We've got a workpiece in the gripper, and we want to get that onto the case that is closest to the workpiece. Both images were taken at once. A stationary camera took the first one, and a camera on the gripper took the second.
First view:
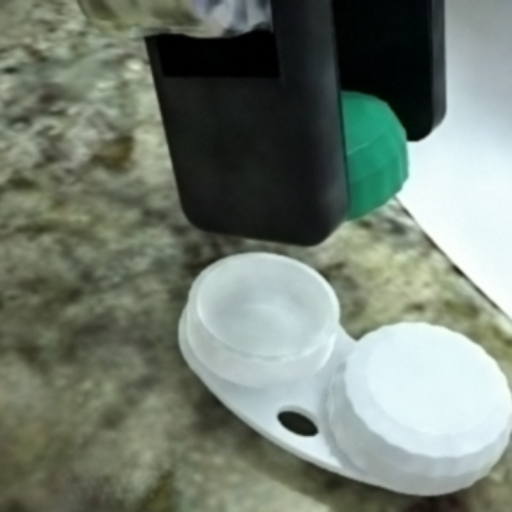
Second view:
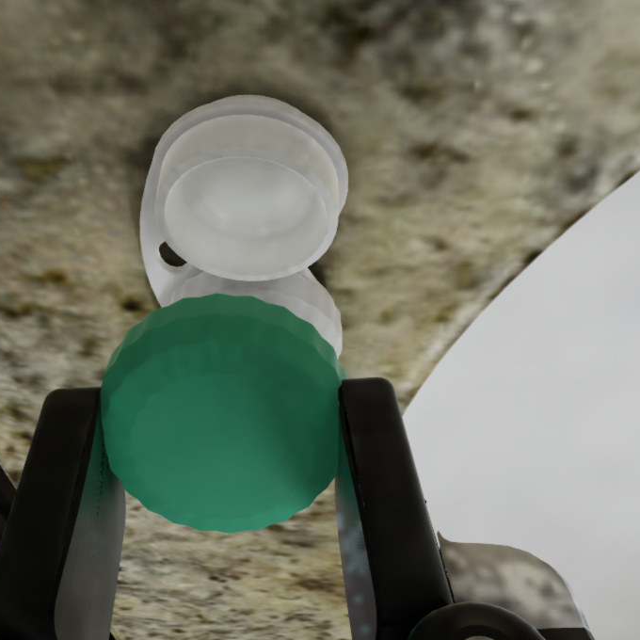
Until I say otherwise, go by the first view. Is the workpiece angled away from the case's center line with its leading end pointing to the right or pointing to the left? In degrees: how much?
right, 19°

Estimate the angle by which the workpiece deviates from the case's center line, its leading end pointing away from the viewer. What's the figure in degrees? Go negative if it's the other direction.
-12

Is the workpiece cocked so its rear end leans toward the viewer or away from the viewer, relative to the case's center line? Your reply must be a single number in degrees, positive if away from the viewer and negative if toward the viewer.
12

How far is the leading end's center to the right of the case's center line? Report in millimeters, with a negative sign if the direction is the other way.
3

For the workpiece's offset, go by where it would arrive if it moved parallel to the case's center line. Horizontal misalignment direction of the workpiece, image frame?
right

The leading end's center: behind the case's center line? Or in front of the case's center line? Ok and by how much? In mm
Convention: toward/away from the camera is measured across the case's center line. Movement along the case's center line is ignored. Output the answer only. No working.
in front, 2 mm

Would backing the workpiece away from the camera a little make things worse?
No

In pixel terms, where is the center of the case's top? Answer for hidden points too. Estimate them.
(265, 303)

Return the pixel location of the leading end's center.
(304, 184)

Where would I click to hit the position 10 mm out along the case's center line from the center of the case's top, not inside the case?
(271, 262)

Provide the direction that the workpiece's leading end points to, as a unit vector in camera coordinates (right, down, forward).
[0.15, 0.79, 0.59]

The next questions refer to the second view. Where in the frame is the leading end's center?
(227, 401)

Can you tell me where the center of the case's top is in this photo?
(245, 220)

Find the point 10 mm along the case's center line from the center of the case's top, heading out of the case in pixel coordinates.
(240, 271)

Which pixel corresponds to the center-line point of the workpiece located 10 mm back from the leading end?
(221, 449)

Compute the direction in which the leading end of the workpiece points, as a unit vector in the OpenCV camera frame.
[0.02, -0.50, 0.87]

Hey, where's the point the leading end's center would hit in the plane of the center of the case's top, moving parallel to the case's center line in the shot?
(243, 240)

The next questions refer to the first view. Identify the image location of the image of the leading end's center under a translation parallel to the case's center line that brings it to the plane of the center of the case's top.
(282, 315)

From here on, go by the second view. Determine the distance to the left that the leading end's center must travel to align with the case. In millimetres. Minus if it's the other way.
0
